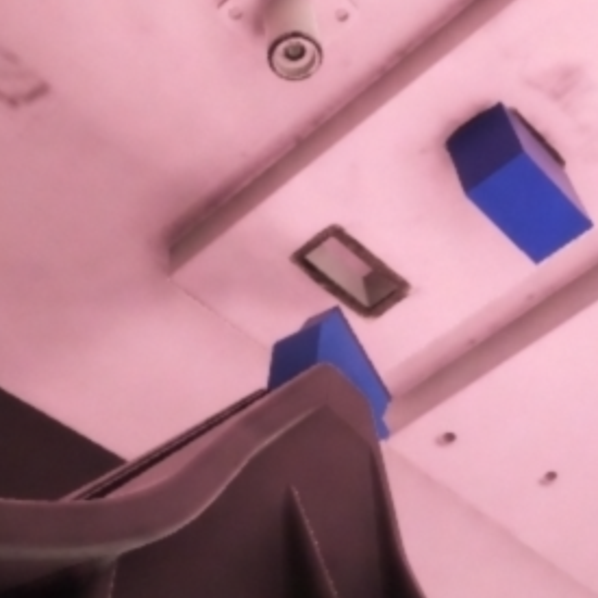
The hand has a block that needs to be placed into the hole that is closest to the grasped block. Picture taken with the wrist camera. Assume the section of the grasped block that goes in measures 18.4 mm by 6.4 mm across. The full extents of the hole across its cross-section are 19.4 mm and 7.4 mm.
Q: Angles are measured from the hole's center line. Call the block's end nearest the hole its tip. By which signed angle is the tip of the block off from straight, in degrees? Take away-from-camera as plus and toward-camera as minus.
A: +22°
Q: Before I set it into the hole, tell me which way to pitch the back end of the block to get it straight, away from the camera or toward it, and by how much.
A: Away from the camera by 22°
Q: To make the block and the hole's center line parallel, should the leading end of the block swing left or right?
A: Left
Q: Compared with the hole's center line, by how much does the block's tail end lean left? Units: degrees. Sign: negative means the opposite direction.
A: 18
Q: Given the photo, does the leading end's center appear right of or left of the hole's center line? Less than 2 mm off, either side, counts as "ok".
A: Left
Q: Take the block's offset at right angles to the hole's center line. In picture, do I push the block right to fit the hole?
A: Yes
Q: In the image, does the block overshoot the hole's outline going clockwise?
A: Yes.
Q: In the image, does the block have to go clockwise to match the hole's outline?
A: No.
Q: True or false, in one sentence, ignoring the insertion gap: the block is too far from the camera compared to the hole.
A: False, it is not too far from the camera.
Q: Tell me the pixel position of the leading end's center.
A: (349, 358)
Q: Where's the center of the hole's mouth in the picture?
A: (351, 274)
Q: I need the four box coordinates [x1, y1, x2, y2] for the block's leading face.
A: [306, 304, 392, 410]
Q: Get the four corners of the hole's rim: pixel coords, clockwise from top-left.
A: (302, 257), (332, 235), (398, 290), (369, 311)
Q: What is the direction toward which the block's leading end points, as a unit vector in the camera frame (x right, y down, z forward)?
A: [0.27, -0.28, 0.92]
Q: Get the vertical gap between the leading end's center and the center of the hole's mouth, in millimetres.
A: 23.2 mm
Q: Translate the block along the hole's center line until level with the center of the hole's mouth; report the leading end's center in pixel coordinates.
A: (334, 270)
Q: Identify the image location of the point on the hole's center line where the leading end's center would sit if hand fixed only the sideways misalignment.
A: (367, 362)
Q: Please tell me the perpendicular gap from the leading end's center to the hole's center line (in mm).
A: 3.4 mm
